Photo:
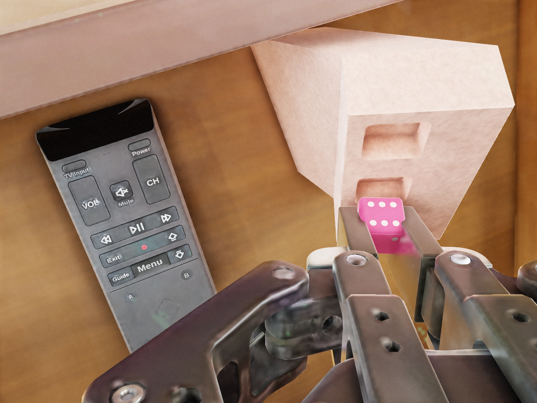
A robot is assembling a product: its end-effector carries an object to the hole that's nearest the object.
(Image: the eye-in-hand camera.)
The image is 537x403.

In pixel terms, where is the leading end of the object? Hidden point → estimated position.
(376, 207)

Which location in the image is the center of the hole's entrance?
(382, 190)

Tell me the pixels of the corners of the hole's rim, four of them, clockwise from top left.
(357, 178), (414, 176), (405, 202), (354, 204)

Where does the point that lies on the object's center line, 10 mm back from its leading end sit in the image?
(380, 233)

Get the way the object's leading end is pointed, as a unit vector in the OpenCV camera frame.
[0.02, -0.81, 0.58]

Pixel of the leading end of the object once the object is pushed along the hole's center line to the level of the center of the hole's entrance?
(375, 196)

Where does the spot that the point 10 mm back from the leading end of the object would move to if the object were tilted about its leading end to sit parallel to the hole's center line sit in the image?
(379, 235)

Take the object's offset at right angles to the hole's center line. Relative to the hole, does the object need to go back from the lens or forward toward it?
Forward toward the lens, 3.6 mm.

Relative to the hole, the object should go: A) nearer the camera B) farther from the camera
A

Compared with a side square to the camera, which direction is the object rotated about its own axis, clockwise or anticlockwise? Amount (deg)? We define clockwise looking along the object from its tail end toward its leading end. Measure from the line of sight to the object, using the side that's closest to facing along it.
15° clockwise

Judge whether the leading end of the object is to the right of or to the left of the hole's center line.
left

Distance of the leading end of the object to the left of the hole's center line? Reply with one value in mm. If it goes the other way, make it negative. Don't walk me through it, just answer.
2.5

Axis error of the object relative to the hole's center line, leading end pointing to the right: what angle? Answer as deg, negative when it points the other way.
-1

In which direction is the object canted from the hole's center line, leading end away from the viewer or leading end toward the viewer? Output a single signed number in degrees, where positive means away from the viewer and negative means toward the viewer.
8

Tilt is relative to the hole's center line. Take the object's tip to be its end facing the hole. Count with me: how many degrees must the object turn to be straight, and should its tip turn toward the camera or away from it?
8 degrees, toward the camera.
